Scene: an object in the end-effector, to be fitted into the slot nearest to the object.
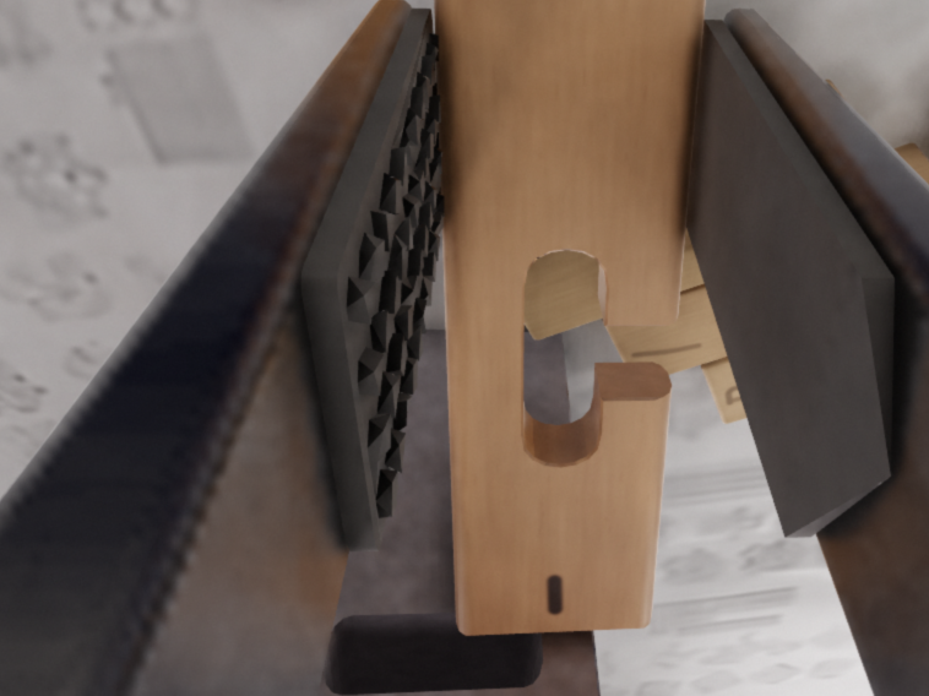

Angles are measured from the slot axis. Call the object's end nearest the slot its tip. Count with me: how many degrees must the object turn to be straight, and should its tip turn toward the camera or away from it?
15.0 degrees, away from the camera.
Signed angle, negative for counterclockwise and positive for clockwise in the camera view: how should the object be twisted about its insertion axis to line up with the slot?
-2.4°
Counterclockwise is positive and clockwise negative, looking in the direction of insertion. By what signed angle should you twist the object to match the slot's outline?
+2.4°
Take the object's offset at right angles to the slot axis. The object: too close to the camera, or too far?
Too far
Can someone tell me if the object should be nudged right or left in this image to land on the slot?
It should be nudged left.
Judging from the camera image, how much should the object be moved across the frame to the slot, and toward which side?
16.3 mm toward the left
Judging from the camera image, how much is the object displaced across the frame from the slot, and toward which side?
16.3 mm toward the right
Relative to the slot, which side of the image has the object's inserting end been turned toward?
Right
